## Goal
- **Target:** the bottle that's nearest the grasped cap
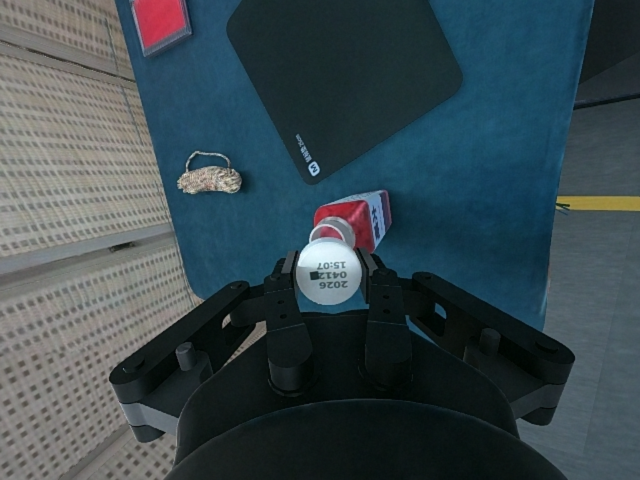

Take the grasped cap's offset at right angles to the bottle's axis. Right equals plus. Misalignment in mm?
18.1 mm
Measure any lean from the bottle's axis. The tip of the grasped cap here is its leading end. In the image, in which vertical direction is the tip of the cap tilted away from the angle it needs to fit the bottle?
Down
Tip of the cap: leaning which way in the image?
Left
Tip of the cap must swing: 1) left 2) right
2
